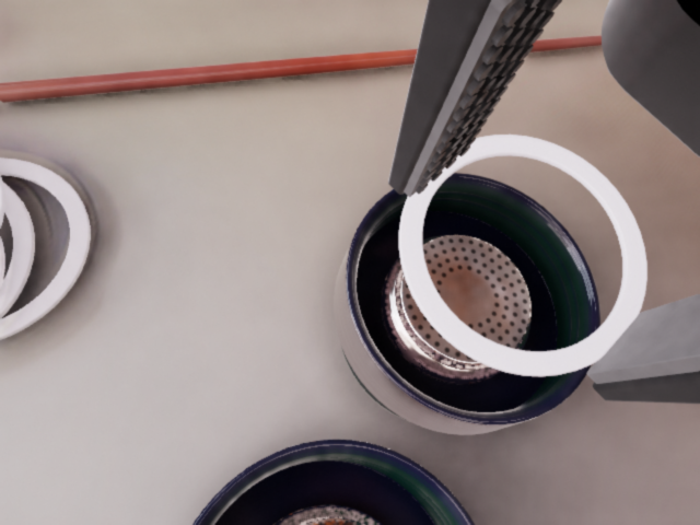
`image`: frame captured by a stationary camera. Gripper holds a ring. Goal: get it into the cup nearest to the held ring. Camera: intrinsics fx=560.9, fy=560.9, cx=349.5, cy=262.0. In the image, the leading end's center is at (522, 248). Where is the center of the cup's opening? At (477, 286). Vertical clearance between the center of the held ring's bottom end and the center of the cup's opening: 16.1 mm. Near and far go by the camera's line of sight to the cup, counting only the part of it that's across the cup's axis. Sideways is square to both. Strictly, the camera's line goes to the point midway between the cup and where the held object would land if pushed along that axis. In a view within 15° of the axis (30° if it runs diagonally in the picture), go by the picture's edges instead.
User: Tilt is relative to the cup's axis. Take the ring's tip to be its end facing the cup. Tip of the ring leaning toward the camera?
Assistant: No
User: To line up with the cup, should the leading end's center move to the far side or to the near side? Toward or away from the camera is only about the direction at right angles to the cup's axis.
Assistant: Near side
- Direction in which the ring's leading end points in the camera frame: [-0.11, 0.32, 0.94]
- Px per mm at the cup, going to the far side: 3.4
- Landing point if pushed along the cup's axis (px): (493, 275)
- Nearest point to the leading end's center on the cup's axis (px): (505, 261)
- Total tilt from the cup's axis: 7 deg
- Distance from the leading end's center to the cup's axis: 6.0 mm
